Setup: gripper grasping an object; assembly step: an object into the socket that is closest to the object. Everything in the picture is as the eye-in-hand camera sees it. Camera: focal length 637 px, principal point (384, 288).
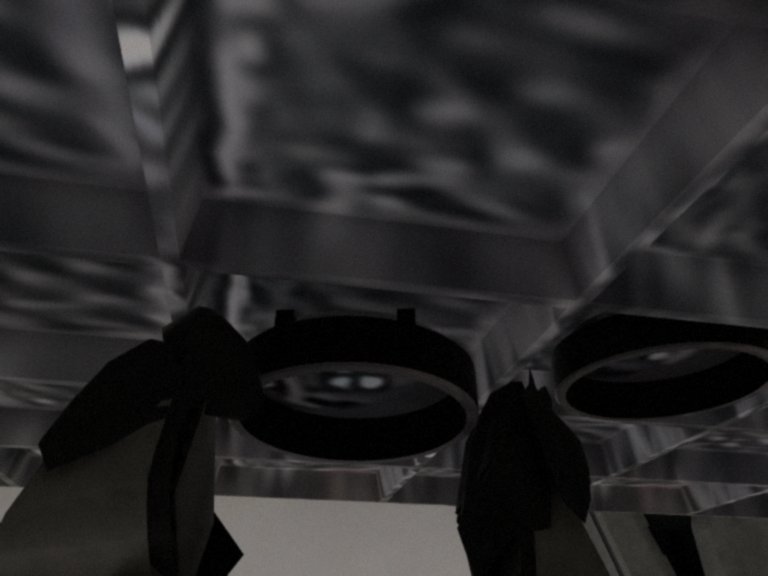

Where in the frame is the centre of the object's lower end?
(354, 365)

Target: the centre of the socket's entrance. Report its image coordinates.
(357, 354)

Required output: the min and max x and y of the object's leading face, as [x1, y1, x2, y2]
[242, 305, 466, 409]

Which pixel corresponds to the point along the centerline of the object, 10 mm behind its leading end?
(353, 412)

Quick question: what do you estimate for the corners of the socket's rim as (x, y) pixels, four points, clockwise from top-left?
(180, 268), (568, 308), (469, 408), (197, 389)

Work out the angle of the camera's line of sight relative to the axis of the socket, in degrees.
66°

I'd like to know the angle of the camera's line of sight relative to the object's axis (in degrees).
63°

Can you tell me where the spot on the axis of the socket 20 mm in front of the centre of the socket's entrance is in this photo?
(355, 451)

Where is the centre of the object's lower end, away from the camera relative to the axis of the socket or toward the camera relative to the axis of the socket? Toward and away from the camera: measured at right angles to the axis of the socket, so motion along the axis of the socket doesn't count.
Toward

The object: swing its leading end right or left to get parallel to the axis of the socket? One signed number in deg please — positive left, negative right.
0

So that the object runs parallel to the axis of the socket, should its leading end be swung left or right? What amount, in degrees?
0°

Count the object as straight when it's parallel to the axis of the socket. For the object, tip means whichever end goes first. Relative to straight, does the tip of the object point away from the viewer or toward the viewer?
away

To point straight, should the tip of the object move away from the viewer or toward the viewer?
toward
